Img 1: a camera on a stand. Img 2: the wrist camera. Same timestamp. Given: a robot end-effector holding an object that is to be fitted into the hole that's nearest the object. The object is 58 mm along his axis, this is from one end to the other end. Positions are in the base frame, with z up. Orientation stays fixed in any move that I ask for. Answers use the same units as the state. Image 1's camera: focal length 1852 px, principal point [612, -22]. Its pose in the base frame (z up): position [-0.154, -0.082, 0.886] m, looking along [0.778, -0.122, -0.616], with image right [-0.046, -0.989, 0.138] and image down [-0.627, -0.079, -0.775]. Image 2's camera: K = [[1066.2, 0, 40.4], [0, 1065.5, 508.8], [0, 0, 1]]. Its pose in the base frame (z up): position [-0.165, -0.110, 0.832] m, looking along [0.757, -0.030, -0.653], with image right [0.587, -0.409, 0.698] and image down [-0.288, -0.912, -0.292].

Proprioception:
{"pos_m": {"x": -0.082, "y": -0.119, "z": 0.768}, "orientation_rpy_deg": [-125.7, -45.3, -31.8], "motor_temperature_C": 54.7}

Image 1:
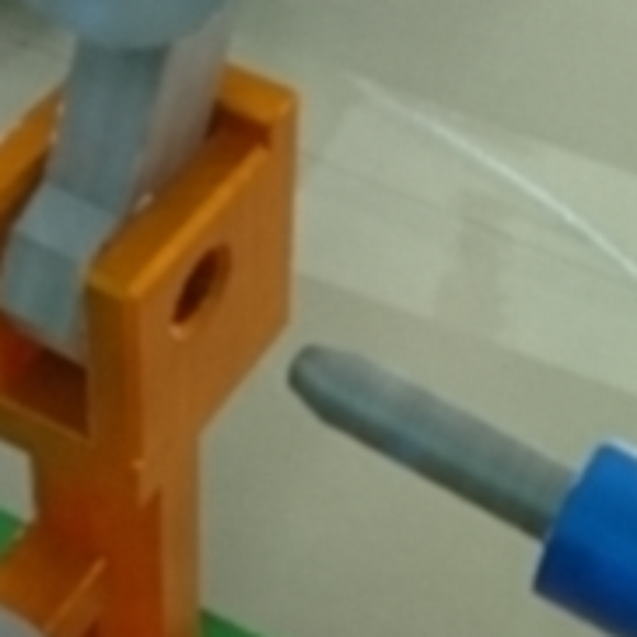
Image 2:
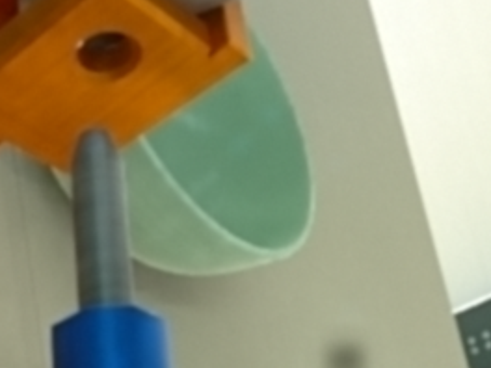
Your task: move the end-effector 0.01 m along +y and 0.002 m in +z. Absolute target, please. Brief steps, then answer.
Now at {"x": -0.082, "y": -0.119, "z": 0.768}
Move by {"x": 0.000, "y": 0.010, "z": 0.002}
x: -0.082 + 0.000 = -0.082
y: -0.119 + 0.010 = -0.109
z: 0.768 + 0.002 = 0.770
Answer: {"x": -0.082, "y": -0.109, "z": 0.770}
